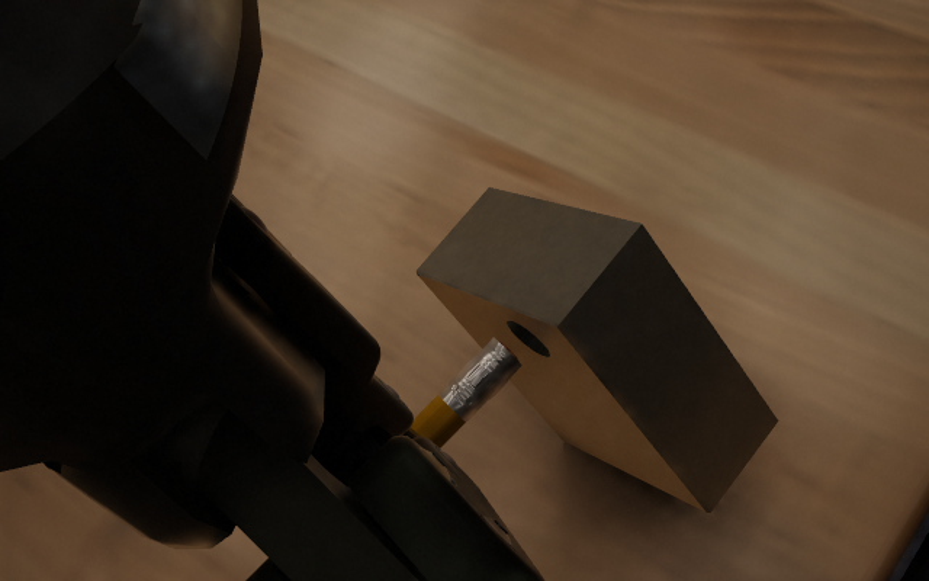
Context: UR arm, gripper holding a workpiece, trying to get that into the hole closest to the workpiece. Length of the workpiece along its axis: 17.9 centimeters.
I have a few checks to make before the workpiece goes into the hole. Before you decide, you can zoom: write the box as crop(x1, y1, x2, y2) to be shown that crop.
crop(390, 280, 600, 490)
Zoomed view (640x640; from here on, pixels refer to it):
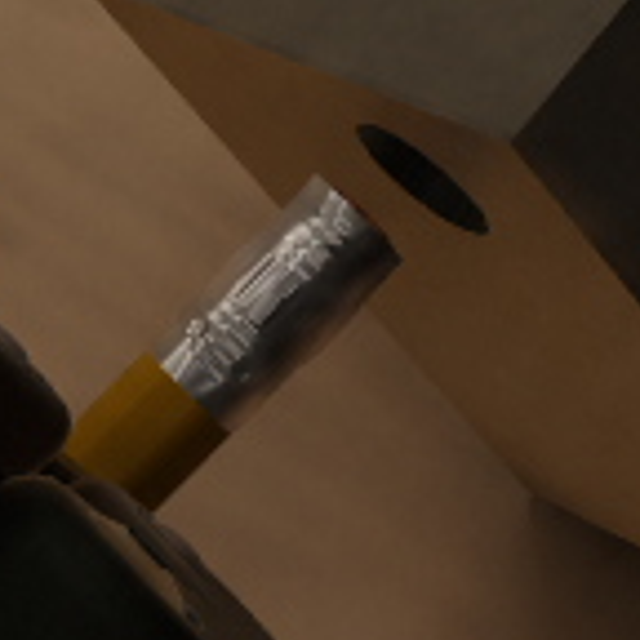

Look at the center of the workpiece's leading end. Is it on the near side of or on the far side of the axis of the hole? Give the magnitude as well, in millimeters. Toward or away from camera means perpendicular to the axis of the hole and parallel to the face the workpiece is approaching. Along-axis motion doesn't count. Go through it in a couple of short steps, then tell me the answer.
Leading end at (365,211), hole at (421,179)
Gap along the axis ≈ 4.8 mm
Pushed straight in, it lands at (413,154)
Its miss has a component of 13.6 px to the near side
Scale that way ≈ 3.88 px/mm
Offset = 13.6 / 3.88 = 3.5 mm
Final answer: 3.5 mm to the near side

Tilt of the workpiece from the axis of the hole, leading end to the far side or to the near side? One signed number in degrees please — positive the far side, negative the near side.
-12

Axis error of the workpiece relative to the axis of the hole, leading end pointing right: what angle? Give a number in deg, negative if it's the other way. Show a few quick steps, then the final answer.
Leading end at (365,211)
20 mm back along its center line: (138,441)
If it were straight, that would be at (161,458)
The difference has a component of 28.7 px left
At about 16.3 px/mm, that's 28.7 / 16.3 = 1.8 mm
Its tail end leans asin(1.8 / 20) = 5° that way, so its leading end points right
Final answer: 5

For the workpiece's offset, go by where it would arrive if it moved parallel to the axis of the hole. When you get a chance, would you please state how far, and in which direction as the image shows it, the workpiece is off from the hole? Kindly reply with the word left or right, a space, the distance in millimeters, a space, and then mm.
left 1.4 mm

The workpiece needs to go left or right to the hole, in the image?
Right
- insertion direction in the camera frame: [0.63, -0.74, 0.24]
